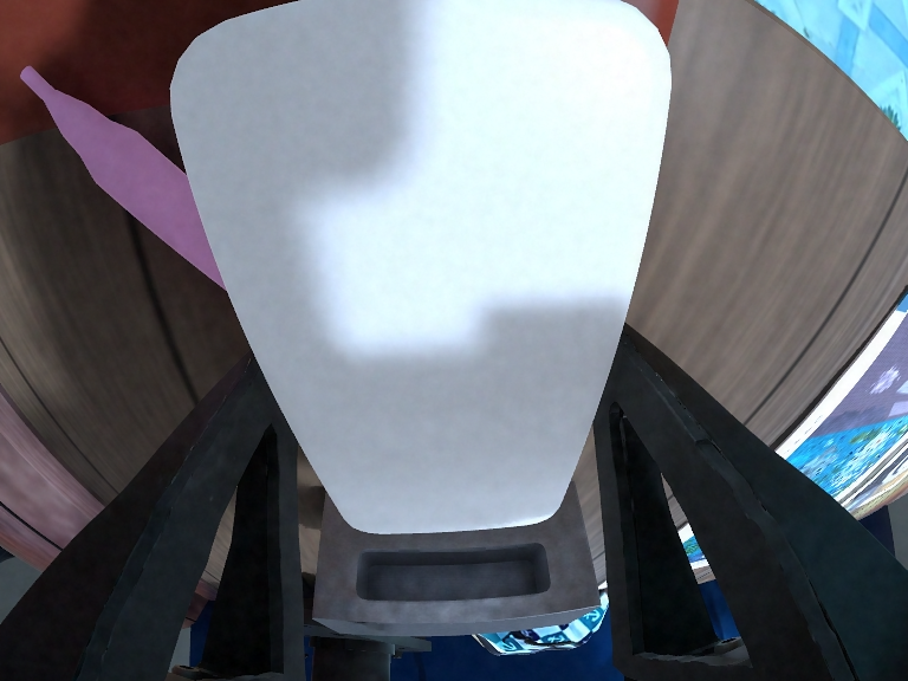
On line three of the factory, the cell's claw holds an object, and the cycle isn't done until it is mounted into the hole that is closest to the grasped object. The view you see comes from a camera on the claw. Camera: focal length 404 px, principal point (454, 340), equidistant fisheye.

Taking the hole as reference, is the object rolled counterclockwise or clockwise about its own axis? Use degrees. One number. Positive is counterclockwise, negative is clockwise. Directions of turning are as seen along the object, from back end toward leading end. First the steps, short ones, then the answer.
Across its leading end, its midline runs from (367, 511) to (537, 501)
Matched to the hole, that would run from (367, 511) to (537, 502)
So it's rolled about 0°
=> 0

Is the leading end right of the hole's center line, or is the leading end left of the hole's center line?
left

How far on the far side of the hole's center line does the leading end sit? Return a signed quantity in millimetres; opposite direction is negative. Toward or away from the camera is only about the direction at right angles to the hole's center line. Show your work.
Leading end at (452, 509), hole at (453, 574)
Gap along the axis ≈ 16.3 mm
Pushed straight in, it lands at (451, 528)
Its miss has a component of 45.1 px away from the camera
Scale that way ≈ 2.89 px/mm
Offset = 45.1 / 2.89 = 15.6 mm
=> 15.6

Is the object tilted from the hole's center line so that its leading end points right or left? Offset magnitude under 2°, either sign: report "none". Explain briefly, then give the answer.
Leading end at (452, 509)
50 mm back along its center line: (443, 401)
If it were straight, that would be at (458, 402)
The difference has a component of 14.3 px left
At about 5.24 px/mm, that's 14.3 / 5.24 = 2.7 mm
Its back end leans asin(2.7 / 50) = 3° that way, so its leading end points right
=> right

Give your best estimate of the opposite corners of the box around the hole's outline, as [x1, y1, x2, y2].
[355, 541, 552, 599]

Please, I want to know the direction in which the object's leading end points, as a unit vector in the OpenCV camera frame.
[0.03, 0.74, 0.67]

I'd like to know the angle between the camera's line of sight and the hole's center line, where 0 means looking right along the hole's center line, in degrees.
15°

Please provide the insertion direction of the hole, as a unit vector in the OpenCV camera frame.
[-0.03, 0.74, 0.67]
